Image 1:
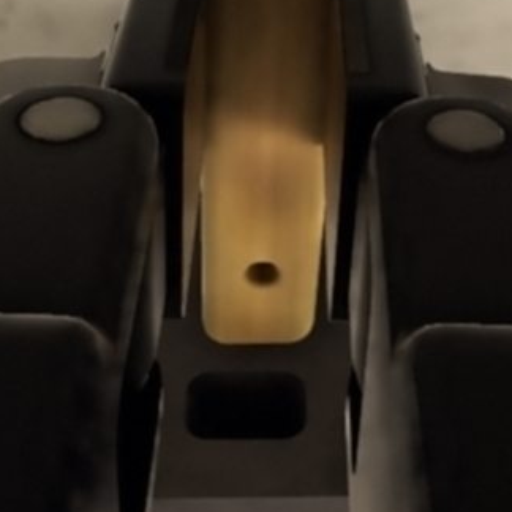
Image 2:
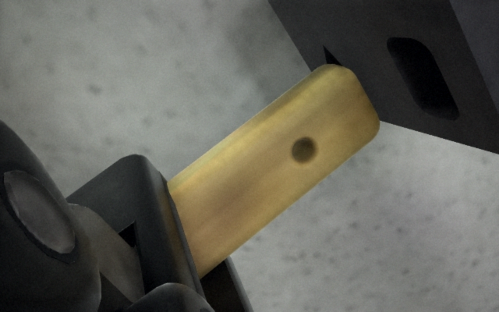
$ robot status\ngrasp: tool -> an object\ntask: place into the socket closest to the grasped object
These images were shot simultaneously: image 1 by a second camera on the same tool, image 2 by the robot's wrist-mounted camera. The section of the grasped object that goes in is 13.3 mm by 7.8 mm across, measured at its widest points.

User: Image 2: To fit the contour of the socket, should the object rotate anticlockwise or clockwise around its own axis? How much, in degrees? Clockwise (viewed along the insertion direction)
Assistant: 2 degrees clockwise
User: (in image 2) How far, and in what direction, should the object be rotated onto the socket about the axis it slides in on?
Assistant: 2 degrees clockwise
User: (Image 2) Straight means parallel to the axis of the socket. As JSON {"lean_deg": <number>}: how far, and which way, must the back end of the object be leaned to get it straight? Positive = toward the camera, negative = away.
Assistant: {"lean_deg": 4}
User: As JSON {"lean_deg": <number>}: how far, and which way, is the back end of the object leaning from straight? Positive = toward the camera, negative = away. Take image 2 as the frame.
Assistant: {"lean_deg": -4}
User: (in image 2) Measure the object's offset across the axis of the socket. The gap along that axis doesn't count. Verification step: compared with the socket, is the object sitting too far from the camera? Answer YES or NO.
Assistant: YES
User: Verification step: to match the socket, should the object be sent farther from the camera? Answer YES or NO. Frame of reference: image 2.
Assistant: NO
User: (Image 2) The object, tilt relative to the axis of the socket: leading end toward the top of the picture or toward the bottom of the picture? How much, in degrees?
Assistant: 4 degrees down
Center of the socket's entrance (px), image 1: x=246, y=404
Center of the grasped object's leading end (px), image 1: x=257, y=326
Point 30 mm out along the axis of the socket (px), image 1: x=246, y=243
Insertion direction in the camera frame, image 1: [-0.04, 0.76, 0.65]
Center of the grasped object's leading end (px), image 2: x=360, y=92
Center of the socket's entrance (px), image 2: x=422, y=79
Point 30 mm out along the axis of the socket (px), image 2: x=267, y=223
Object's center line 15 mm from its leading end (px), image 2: x=281, y=153
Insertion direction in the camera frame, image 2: [0.73, -0.65, 0.18]
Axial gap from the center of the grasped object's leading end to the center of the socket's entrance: 5.9 mm
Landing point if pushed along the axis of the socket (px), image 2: x=387, y=67
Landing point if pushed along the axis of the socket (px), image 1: x=257, y=354
